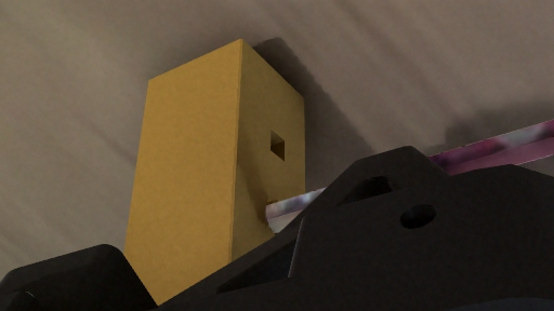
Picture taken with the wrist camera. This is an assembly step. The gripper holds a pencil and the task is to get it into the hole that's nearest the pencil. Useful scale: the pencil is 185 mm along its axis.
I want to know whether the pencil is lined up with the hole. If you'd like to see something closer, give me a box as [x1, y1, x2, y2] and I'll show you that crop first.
[200, 180, 310, 290]
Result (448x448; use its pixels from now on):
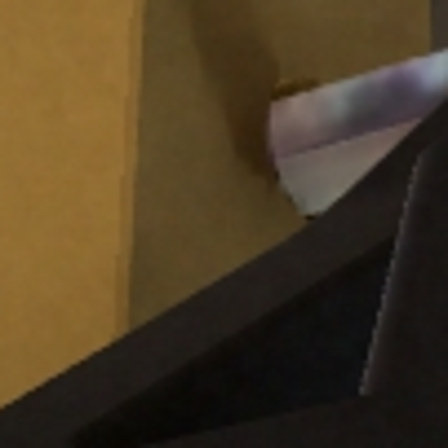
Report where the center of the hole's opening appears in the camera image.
(313, 151)
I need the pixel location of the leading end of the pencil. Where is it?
(288, 158)
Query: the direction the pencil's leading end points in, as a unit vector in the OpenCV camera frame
[-0.90, 0.29, 0.32]
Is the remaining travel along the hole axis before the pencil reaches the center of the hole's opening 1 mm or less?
yes
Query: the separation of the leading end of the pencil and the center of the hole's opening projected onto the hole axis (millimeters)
1.0 mm
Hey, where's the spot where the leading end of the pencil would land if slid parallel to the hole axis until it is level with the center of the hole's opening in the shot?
(274, 162)
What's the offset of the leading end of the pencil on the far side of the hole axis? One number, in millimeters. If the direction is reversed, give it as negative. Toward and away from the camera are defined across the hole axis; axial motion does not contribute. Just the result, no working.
-4.7
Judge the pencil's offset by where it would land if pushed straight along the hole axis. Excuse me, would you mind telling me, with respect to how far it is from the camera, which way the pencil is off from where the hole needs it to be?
Too near the camera
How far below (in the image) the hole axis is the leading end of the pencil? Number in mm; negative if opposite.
0.0
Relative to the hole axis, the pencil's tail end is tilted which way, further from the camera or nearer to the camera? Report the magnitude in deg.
further, 9 degrees
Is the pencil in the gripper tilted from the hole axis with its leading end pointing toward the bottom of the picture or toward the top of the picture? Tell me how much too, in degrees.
0 degrees
